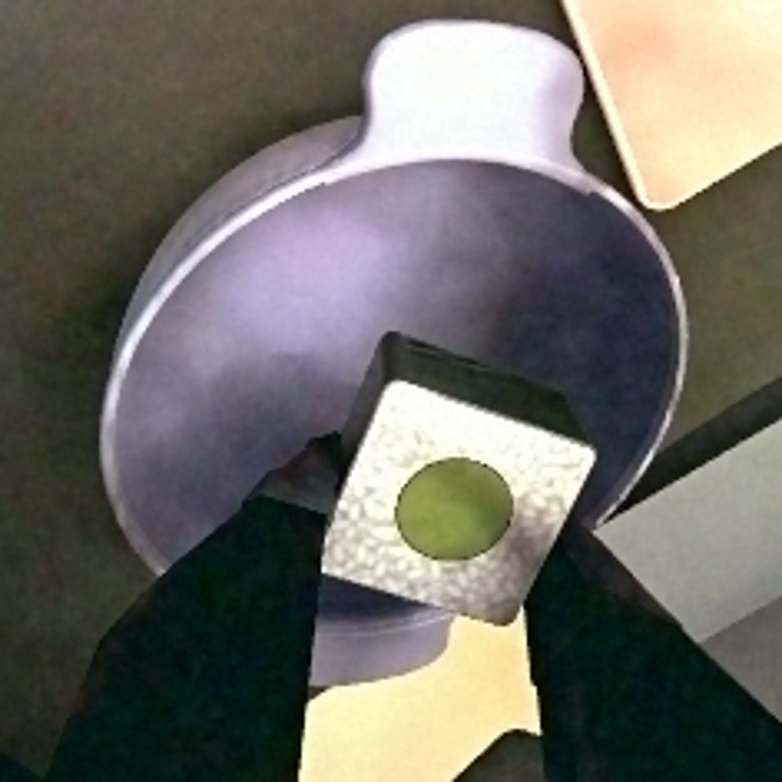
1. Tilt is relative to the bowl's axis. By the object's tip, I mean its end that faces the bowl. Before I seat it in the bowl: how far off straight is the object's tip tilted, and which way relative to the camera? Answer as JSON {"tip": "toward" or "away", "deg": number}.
{"tip": "away", "deg": 15}
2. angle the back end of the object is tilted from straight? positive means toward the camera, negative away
+15°
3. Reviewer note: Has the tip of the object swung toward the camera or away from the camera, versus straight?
The tip has swung 15° away from the camera.
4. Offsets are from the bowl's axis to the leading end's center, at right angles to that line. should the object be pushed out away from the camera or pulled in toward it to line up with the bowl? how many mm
pushed out away from the camera, 1 mm
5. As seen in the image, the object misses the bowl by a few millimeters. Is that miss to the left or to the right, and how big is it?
To the right, 2 mm
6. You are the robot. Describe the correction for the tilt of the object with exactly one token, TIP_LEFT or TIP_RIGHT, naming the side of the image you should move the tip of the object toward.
TIP_LEFT
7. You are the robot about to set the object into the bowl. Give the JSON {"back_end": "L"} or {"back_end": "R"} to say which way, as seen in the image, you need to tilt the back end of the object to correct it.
{"back_end": "R"}
